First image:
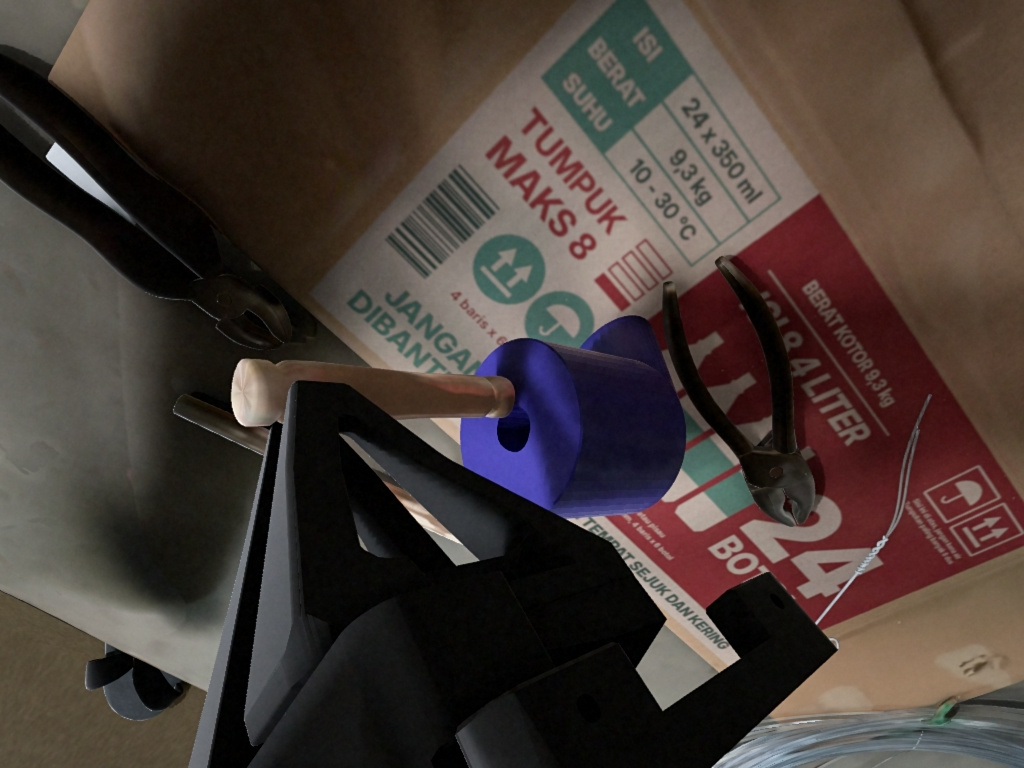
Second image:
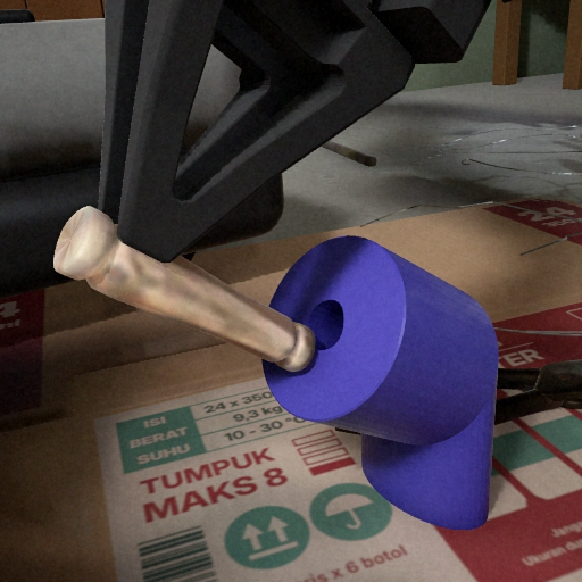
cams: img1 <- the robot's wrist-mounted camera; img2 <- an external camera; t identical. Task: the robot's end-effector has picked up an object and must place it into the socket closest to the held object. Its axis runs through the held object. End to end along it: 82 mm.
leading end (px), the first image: [500, 396]
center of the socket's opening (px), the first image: [513, 428]
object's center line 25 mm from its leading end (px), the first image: [440, 395]
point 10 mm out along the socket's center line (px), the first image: [489, 426]
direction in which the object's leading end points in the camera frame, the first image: [0.71, 0.03, 0.70]
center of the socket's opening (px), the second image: [325, 324]
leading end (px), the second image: [299, 349]
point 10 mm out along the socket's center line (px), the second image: [303, 316]
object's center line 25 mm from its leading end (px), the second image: [244, 322]
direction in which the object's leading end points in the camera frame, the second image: [0.65, 0.38, 0.66]
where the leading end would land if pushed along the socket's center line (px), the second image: [304, 351]
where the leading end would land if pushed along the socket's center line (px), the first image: [505, 397]

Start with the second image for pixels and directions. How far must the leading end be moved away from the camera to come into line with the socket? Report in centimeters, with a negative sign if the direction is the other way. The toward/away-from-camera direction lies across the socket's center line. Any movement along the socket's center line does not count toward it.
-0.5

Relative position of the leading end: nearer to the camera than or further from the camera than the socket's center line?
further

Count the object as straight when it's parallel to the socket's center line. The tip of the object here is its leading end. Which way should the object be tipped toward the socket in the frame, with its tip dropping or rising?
rising

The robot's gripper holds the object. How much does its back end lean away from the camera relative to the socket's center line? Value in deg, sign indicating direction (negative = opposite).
-1

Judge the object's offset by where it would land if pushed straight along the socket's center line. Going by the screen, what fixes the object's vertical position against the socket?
Bring it higher

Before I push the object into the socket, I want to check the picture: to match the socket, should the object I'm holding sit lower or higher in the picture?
higher
